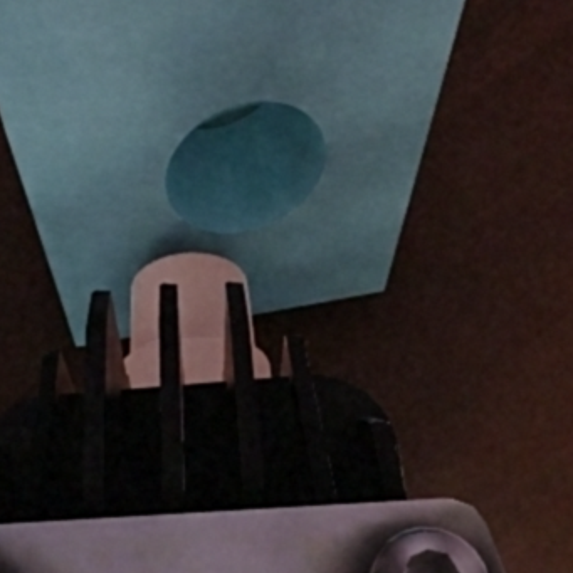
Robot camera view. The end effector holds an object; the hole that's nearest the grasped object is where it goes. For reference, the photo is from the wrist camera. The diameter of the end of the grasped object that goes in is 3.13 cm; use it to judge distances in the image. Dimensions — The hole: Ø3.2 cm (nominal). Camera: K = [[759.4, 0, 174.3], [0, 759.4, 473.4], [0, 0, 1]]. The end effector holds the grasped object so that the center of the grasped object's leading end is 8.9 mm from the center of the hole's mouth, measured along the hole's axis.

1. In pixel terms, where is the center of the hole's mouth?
[245, 173]

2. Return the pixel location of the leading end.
[188, 284]

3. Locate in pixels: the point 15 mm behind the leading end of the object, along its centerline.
[192, 347]

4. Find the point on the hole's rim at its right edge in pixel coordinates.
[326, 149]

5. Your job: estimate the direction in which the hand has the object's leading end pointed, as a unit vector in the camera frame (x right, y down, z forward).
[-0.04, -0.95, 0.31]

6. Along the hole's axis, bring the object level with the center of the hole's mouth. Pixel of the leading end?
[181, 252]

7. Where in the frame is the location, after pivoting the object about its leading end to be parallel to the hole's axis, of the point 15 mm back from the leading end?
[201, 341]

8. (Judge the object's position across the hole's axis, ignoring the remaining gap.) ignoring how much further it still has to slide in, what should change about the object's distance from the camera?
make it closer

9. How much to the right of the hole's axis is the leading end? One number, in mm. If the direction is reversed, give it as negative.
-17

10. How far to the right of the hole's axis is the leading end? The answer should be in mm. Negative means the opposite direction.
-17

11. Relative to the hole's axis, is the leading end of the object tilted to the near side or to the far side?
Near side

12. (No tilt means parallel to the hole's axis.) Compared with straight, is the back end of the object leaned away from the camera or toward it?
Away from the camera

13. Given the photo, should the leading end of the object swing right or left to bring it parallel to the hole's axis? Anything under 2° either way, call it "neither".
Left

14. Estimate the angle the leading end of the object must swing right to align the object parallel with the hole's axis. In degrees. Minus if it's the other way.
-9
